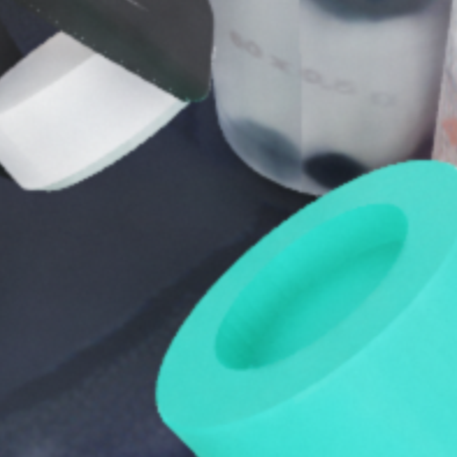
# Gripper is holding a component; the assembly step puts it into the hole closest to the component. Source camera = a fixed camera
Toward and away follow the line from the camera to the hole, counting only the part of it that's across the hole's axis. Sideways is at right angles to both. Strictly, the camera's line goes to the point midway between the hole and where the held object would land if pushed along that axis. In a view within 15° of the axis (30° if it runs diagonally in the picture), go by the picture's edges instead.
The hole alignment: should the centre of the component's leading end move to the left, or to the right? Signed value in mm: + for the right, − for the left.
4.7
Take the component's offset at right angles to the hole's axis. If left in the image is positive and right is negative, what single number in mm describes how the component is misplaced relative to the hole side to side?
+4.7 mm
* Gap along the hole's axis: 29.9 mm
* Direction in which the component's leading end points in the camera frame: [0.50, 0.76, 0.42]
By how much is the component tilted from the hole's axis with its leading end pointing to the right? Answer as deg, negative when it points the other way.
-1
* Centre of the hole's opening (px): (310, 282)
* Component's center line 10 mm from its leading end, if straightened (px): (70, 56)
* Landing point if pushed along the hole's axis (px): (277, 301)
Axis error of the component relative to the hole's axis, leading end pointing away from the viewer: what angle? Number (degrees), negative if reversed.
1
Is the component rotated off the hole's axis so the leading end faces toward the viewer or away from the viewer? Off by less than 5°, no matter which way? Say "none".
none
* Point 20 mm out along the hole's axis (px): (213, 164)
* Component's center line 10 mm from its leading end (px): (71, 55)
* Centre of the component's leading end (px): (126, 123)
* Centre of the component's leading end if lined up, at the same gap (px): (161, 101)
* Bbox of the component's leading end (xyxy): [29, 53, 221, 198]
